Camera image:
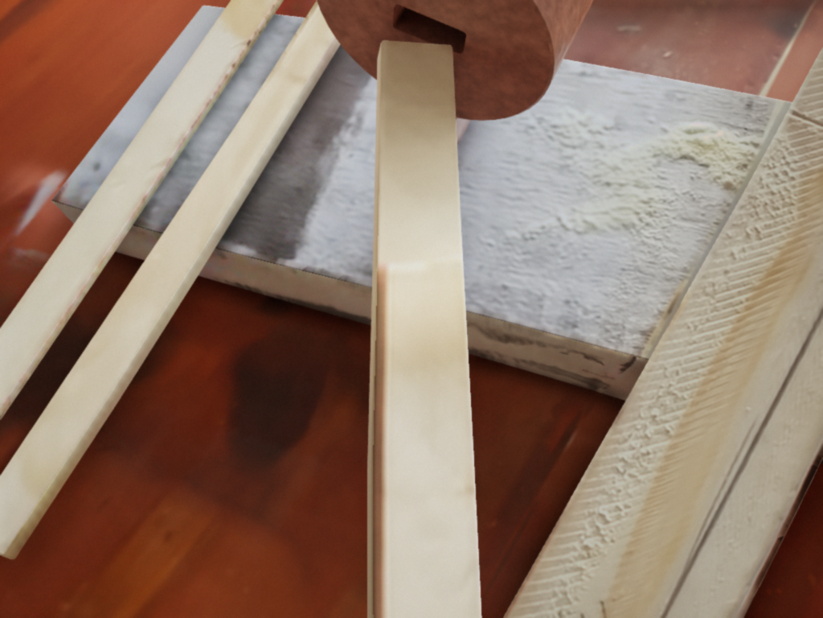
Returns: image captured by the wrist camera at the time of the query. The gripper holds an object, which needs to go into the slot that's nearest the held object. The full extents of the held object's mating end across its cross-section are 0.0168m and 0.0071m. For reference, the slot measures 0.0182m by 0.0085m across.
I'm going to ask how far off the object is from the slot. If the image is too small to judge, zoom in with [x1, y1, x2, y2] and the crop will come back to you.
[180, 0, 520, 340]
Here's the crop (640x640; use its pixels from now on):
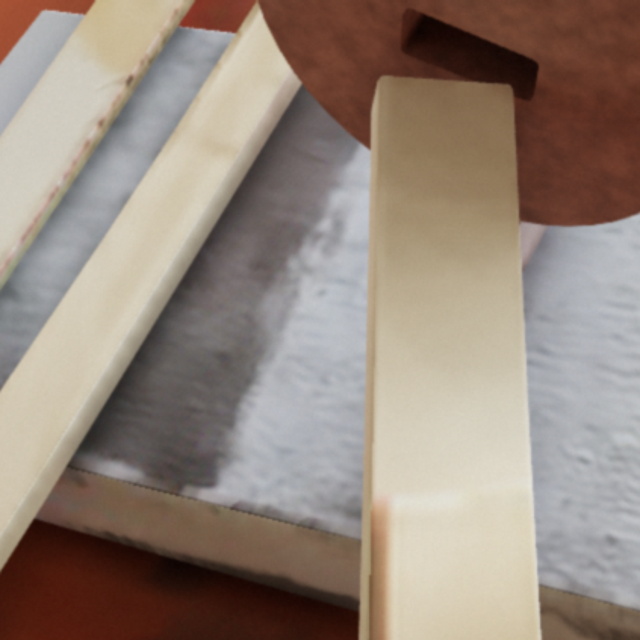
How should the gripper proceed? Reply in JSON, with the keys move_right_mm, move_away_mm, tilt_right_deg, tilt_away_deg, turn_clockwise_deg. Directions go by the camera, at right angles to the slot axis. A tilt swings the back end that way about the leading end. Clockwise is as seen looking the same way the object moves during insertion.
{"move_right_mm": 0.4, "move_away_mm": 0.3, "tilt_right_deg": -24, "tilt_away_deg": 12, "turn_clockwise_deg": -6}
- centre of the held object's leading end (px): [441, 93]
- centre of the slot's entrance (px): [468, 56]
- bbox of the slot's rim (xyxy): [400, 9, 538, 98]
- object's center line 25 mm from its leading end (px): [444, 263]
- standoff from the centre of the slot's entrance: 7 mm
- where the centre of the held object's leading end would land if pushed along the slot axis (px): [465, 53]
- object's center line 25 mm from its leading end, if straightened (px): [347, 251]
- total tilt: 27°
